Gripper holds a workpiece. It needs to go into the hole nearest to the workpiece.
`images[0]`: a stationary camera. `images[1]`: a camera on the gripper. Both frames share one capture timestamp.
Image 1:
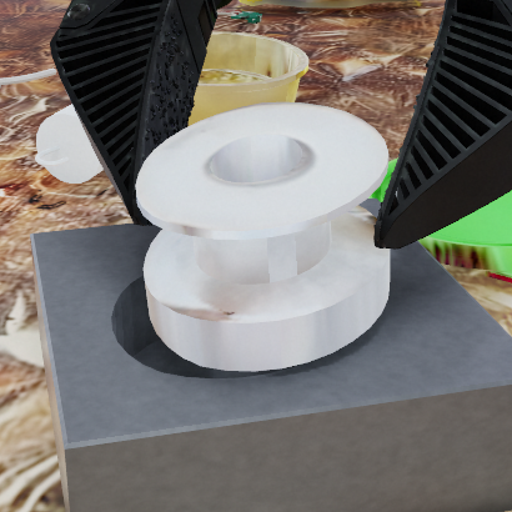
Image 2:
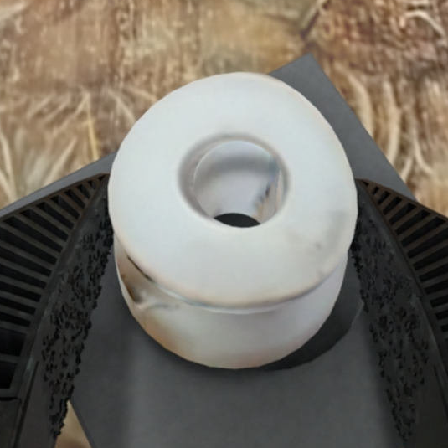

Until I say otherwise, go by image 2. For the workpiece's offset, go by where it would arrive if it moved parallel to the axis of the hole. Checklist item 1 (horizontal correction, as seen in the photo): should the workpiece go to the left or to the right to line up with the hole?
Right
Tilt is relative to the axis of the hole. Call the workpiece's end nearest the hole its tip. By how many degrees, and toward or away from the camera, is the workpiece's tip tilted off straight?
9 degrees, toward the camera.
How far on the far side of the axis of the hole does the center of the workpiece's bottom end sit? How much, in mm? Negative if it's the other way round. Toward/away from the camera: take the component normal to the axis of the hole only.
-2.5
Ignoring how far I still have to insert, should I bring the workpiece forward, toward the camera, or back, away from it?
I should bring it back.
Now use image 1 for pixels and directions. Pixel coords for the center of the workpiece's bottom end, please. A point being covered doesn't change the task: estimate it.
[262, 288]
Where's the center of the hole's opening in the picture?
[227, 310]
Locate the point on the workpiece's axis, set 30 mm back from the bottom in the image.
[253, 164]
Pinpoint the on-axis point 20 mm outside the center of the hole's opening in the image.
[226, 224]
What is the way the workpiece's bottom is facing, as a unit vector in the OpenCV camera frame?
[0.08, 0.84, 0.54]
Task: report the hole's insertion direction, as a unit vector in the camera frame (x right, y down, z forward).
[0.01, 0.91, 0.41]
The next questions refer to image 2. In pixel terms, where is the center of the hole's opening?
[265, 249]
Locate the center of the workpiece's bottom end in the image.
[234, 249]
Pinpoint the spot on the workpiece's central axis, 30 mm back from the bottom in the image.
[240, 180]
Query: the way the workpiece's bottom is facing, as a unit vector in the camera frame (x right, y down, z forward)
[-0.06, 0.60, 0.80]
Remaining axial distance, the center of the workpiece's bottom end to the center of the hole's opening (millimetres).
5.4 mm
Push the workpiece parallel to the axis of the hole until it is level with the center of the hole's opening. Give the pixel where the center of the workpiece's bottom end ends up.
[234, 256]
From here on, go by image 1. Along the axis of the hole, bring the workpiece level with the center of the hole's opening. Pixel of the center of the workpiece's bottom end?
[262, 310]
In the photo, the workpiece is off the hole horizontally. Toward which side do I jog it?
The left side
